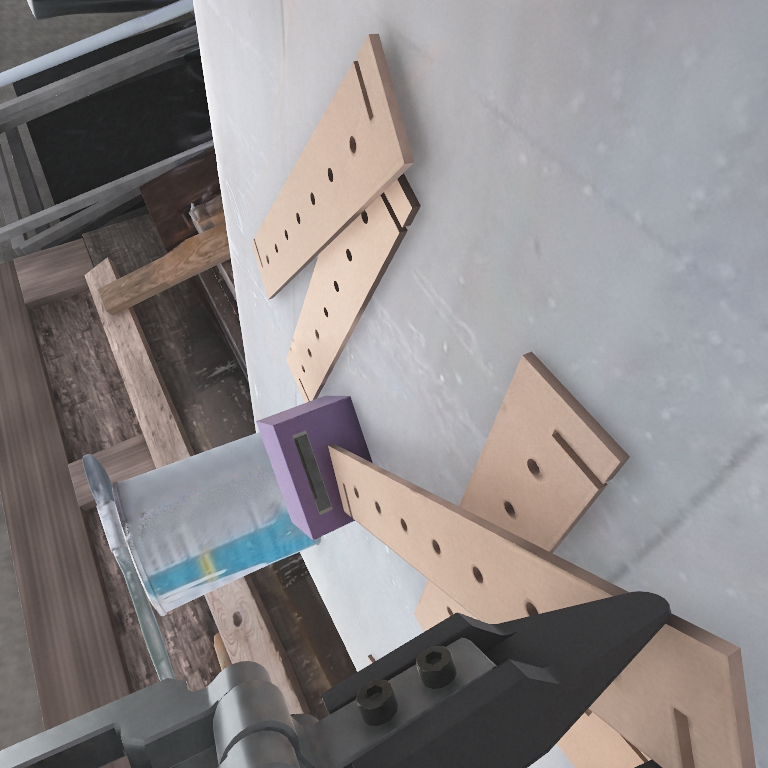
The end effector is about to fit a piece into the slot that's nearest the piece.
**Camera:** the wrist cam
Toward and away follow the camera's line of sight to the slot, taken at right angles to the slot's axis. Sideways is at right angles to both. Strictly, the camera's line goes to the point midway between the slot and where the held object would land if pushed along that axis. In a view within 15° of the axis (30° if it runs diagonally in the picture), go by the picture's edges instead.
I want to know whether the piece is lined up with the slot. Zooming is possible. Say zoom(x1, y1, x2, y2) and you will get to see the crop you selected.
zoom(200, 360, 470, 630)
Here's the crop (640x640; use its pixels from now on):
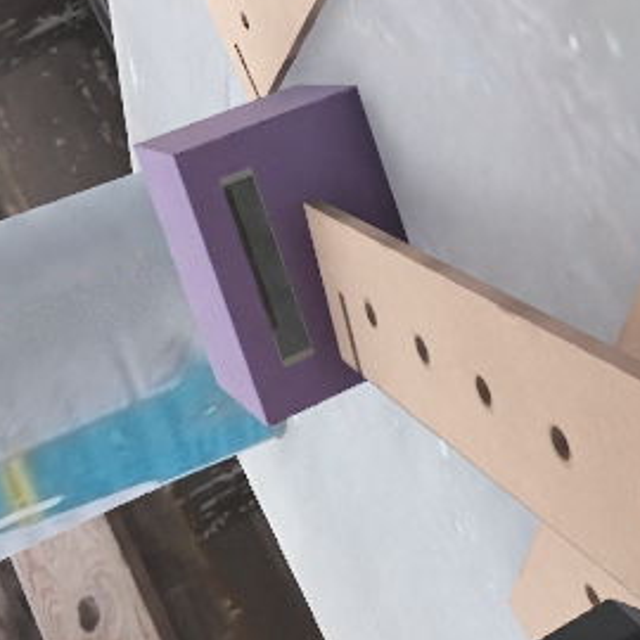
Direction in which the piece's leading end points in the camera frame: [-0.40, -0.06, 0.91]
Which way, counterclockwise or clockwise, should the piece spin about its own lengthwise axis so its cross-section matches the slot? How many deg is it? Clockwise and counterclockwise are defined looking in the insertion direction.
Counterclockwise, 4 degrees
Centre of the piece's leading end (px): x=329, y=279
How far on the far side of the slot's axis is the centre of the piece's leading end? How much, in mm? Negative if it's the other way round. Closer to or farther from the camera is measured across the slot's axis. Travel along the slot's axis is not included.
12.7
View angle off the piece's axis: 23 degrees
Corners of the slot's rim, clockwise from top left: x=222, y=186, x=252, y=174, x=311, y=347, x=282, y=360
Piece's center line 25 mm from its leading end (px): x=373, y=308
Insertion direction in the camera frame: [-0.40, 0.01, 0.92]
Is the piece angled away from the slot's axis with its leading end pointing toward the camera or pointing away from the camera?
Toward
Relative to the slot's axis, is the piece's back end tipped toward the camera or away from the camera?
Away
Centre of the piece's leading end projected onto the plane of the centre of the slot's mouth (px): x=327, y=278
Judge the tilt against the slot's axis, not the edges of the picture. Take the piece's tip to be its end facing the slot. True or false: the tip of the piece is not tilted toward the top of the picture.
False
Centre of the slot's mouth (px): x=267, y=267
